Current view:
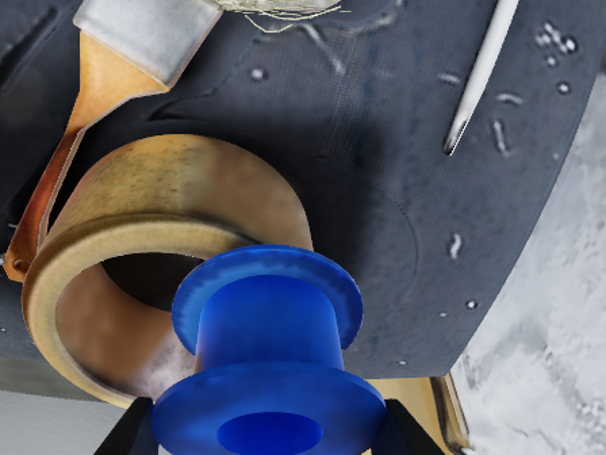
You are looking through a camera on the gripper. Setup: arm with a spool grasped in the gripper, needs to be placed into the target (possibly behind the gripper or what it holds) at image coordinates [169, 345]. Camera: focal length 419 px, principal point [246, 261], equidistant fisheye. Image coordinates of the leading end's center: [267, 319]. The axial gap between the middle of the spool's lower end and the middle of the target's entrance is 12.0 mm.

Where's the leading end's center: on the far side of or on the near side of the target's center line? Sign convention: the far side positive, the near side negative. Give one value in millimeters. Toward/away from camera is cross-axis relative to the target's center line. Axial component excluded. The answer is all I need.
-30.3
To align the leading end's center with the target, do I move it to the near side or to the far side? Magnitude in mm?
far side, 30.3 mm
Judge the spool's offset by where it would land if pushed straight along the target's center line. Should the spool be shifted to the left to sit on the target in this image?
Yes
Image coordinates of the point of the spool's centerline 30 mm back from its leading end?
[270, 421]
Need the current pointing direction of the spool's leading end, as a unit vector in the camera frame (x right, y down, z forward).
[0.01, -0.64, 0.77]
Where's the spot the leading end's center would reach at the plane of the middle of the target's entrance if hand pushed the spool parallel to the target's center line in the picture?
[266, 287]
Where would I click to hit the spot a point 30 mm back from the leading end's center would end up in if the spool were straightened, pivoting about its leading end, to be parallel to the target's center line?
[272, 421]
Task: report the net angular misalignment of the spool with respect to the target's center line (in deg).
1°
